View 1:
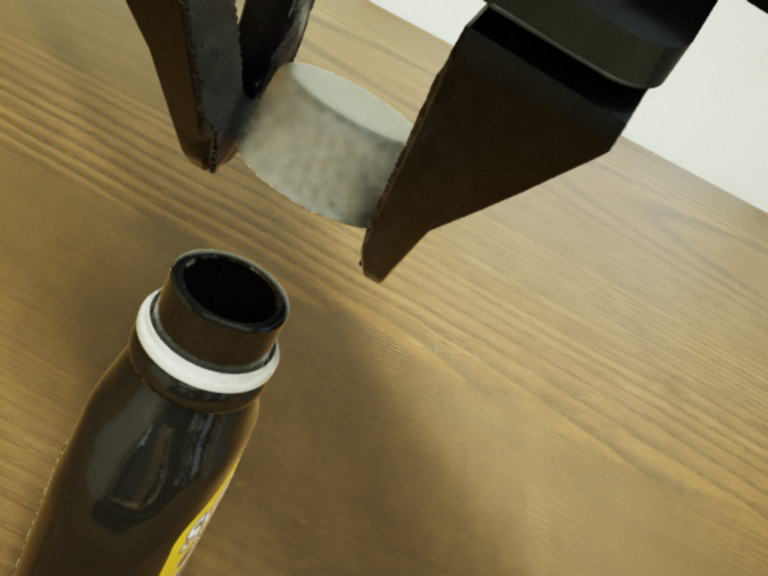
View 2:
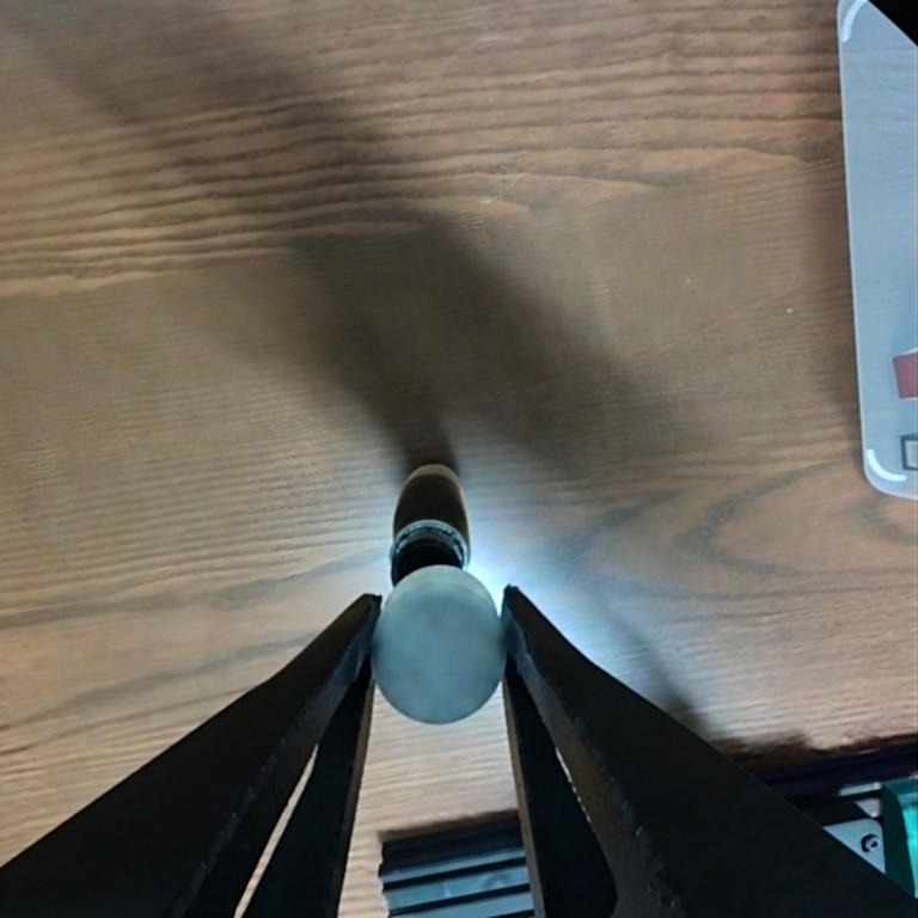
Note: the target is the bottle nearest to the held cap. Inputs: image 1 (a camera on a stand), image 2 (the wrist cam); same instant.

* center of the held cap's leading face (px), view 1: (312, 181)
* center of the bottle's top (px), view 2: (426, 574)
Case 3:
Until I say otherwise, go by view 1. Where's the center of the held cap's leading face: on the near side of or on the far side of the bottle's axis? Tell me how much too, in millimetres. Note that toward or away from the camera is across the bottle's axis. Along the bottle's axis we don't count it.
1.6 mm to the near side
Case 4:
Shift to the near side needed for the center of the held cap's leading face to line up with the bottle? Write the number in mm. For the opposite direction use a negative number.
-1.6
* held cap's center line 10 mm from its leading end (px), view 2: (439, 642)
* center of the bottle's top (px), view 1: (231, 287)
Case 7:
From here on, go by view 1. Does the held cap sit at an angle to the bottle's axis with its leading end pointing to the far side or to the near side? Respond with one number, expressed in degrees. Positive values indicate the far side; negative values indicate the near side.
-10
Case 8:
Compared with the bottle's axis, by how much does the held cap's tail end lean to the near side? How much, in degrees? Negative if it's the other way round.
-10
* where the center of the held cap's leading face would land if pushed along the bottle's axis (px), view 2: (442, 575)
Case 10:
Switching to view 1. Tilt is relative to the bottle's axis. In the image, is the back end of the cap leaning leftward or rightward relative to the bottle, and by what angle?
Rightward, 4°
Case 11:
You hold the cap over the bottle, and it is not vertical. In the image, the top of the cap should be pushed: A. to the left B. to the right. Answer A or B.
A
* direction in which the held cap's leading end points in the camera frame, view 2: [-0.04, 0.09, 1.00]
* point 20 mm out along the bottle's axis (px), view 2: (421, 605)
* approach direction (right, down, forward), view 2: [-0.02, -0.10, 0.99]
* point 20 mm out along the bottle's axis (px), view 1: (269, 206)
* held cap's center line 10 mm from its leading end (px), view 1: (339, 133)
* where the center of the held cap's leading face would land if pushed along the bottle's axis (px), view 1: (253, 303)
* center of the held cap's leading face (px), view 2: (440, 625)
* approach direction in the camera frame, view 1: [-0.42, 0.74, 0.53]
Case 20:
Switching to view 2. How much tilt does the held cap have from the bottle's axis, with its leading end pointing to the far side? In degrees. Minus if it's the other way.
11
